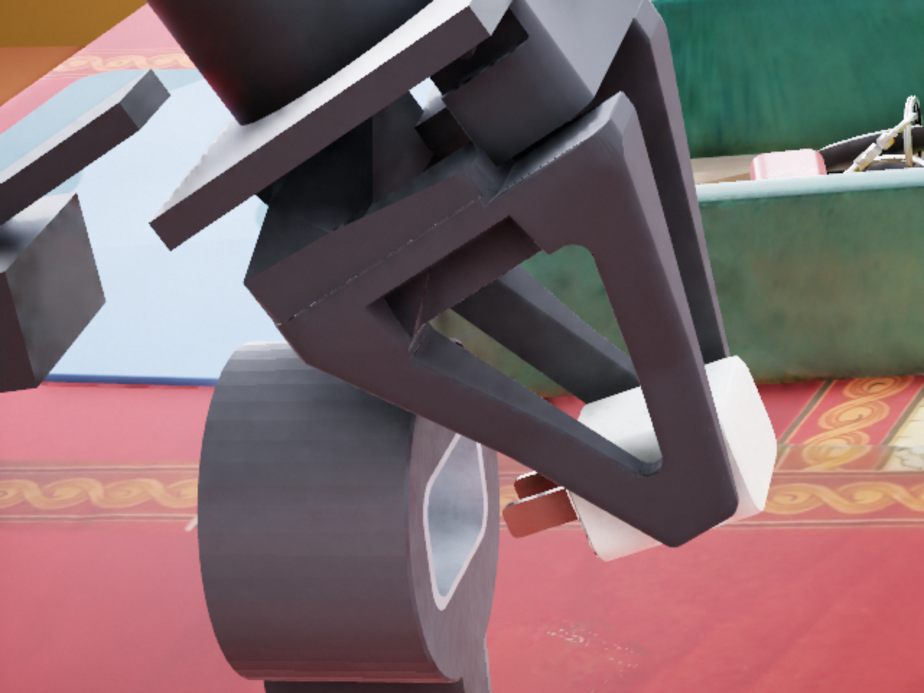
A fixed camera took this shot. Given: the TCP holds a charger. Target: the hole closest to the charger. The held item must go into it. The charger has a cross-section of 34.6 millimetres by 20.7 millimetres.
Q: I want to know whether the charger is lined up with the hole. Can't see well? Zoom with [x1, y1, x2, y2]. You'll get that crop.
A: [310, 153, 850, 693]
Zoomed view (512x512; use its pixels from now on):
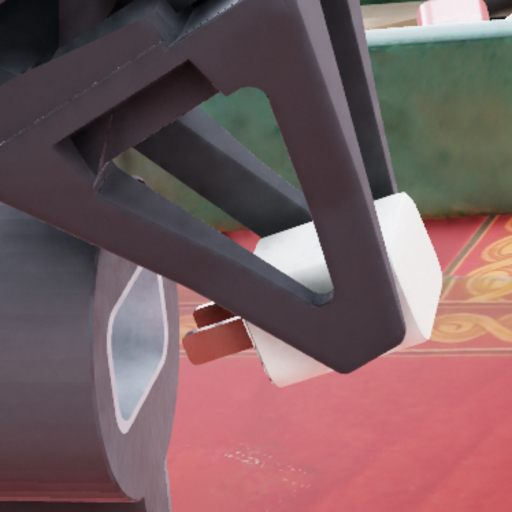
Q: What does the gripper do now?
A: Tilt the charger's rear end 17.0° down in the image and 3.4° away from the camera, pivoting on its leading end. Then guide it straight in.
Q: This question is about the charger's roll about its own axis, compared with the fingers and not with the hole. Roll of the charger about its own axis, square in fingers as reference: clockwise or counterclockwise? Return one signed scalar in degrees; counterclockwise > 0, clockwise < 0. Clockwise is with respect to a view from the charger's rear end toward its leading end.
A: -1.1
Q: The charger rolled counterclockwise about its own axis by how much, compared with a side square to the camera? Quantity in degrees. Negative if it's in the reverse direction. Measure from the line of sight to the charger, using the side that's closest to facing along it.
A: 19.1
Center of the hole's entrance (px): [138, 338]
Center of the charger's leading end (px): [192, 337]
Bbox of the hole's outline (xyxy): [111, 259, 164, 419]
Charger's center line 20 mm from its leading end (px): [288, 305]
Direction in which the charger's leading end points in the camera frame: [-0.90, 0.31, 0.30]
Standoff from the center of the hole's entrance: 10.6 mm
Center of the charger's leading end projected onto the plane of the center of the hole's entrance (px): [138, 337]
